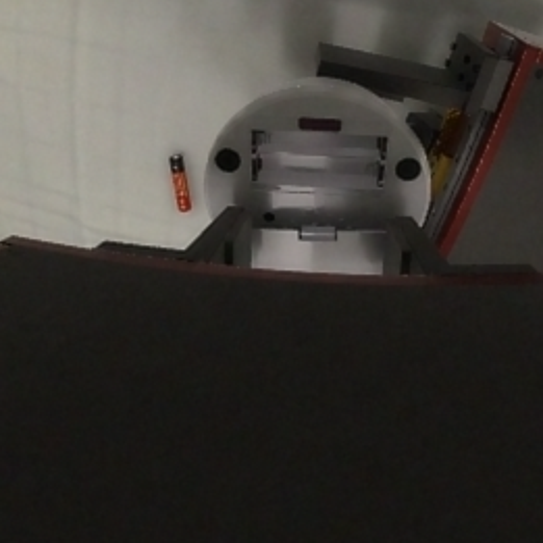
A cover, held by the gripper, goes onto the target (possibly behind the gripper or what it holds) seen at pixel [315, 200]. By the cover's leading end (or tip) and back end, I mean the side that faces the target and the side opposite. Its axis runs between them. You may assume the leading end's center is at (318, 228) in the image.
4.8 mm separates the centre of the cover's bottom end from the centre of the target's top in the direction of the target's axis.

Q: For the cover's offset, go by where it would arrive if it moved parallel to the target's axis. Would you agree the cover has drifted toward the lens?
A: No
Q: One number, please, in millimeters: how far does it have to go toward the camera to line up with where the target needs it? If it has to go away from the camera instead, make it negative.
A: +9.2 mm
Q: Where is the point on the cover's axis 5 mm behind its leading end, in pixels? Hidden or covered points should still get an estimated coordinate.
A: (318, 235)
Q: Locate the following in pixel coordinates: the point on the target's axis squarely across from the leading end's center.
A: (315, 207)
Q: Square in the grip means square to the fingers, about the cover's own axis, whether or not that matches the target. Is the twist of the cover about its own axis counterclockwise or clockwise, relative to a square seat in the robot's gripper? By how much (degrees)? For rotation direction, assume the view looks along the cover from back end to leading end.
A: Counterclockwise, 3°
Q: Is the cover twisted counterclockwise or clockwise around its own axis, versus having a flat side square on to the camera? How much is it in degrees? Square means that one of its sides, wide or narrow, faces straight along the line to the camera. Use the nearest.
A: Counterclockwise, 3°
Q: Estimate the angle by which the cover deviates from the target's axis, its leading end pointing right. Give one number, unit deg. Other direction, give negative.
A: 0
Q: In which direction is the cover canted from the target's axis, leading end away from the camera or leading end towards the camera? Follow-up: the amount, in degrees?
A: Can't tell exactly from this view: probably between 0° and 27° away. A closer look or another angle would help.
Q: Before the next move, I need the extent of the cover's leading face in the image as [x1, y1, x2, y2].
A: [302, 225, 334, 231]
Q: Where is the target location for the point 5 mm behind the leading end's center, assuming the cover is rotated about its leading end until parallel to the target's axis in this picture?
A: (318, 236)
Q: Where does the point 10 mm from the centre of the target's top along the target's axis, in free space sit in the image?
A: (314, 215)
